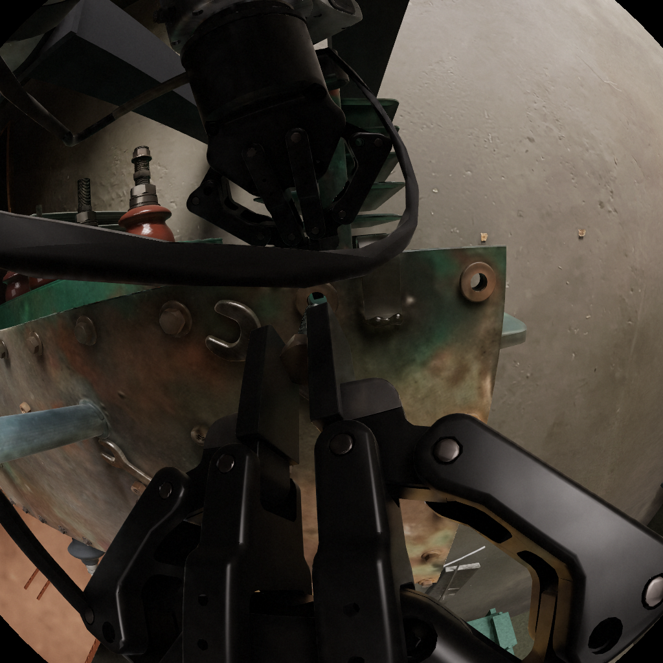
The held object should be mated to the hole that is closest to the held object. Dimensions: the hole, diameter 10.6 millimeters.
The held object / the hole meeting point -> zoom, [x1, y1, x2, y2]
[250, 270, 350, 370]
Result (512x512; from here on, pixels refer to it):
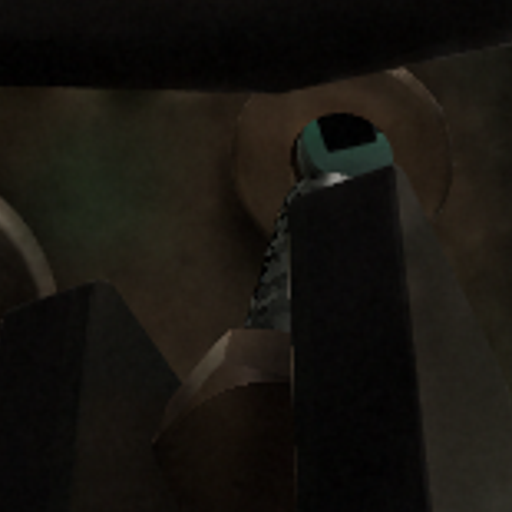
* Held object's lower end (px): (331,220)
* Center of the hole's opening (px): (341,164)
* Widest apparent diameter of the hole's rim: 105 px
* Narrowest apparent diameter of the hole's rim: 100 px
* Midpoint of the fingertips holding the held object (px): (269,364)
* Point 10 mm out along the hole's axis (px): (334,191)
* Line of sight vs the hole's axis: 16.3 degrees
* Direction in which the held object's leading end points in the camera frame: [0.02, -0.39, 0.92]
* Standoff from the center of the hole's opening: 31.4 mm
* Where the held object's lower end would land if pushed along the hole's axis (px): (353,128)
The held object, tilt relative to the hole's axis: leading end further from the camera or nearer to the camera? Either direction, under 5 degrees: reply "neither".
neither
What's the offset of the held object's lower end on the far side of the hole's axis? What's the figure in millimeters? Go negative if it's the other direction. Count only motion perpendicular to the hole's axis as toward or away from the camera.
-4.1
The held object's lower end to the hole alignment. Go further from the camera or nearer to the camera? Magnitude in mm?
Further, 4.1 mm
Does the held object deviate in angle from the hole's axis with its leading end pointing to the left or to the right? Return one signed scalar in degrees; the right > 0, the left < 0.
-0.7
